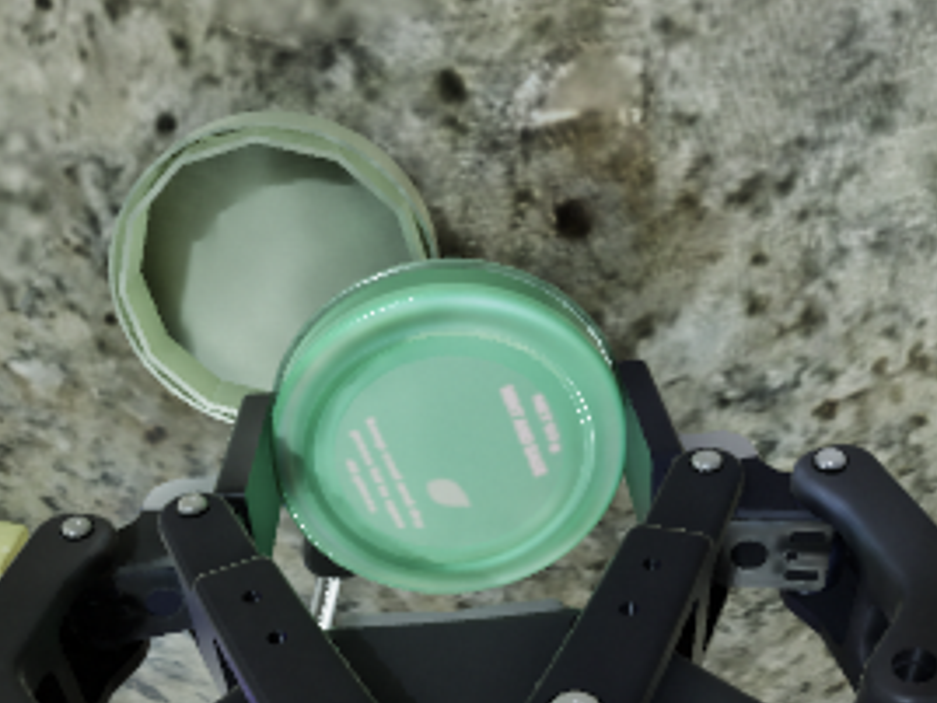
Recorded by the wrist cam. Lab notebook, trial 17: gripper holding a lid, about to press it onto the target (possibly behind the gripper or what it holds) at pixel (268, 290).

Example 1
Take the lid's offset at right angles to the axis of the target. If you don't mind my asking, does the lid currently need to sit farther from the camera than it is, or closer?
closer
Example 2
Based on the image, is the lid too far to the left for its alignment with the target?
No
